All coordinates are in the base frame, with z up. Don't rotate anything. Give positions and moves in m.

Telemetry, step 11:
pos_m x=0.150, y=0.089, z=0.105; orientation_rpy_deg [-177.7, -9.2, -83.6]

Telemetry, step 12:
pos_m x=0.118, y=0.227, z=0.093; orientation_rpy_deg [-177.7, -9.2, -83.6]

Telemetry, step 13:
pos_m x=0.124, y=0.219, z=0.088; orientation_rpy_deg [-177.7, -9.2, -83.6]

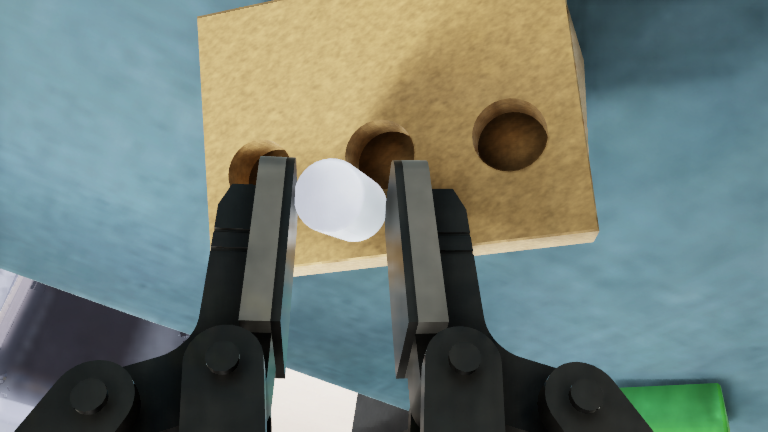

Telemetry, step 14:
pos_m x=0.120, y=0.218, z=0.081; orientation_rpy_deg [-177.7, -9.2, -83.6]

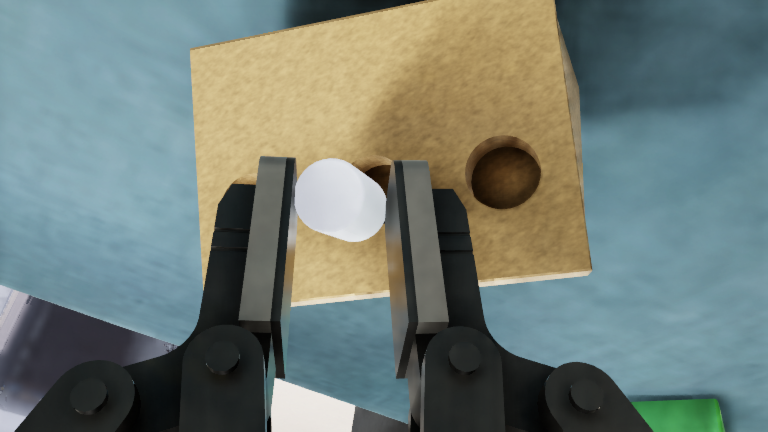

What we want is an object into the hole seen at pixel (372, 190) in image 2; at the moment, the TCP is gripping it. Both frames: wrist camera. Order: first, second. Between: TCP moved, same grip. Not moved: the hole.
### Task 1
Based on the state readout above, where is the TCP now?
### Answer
x=0.120, y=0.218, z=0.081
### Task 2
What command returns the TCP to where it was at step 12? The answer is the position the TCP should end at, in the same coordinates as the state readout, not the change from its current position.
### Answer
x=0.118, y=0.227, z=0.093
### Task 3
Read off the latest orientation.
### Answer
[-177.7, -9.2, -83.6]
